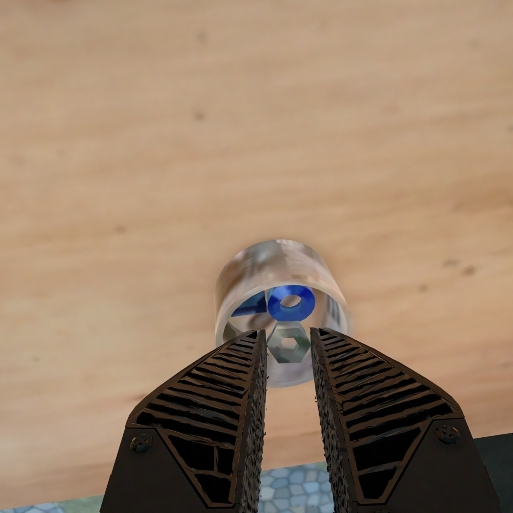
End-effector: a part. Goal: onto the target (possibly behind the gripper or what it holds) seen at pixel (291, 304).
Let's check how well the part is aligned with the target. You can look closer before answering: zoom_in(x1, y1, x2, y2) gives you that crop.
zoom_in(210, 260, 340, 390)
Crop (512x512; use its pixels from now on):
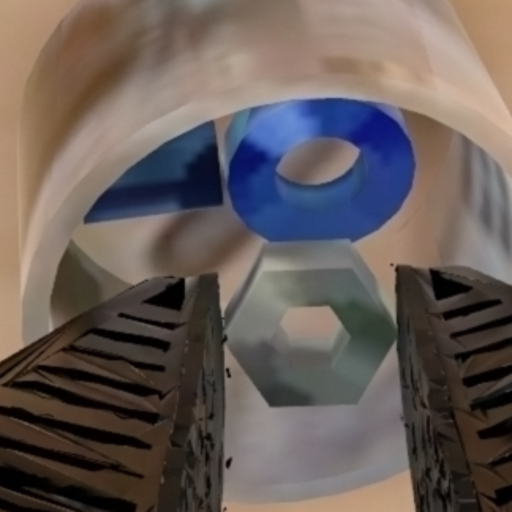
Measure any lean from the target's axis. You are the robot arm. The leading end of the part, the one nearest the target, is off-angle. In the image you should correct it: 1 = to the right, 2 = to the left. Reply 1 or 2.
2
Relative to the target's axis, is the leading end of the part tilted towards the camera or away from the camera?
Away
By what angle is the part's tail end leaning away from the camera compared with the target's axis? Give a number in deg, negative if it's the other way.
-15
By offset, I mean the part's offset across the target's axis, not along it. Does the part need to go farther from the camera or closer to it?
Farther from the camera, by 1.2 mm.
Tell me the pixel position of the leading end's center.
[309, 307]
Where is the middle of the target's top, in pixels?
[321, 176]
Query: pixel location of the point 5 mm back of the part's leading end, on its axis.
[310, 338]
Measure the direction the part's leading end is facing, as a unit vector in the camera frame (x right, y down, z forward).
[0.04, -0.31, 0.95]
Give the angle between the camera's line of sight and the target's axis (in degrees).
38°
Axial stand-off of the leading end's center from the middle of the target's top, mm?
17.2 mm
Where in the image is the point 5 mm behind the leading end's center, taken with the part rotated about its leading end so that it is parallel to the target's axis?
[318, 351]
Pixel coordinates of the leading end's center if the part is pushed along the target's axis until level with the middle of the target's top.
[281, 173]
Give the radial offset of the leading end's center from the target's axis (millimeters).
3.4 mm
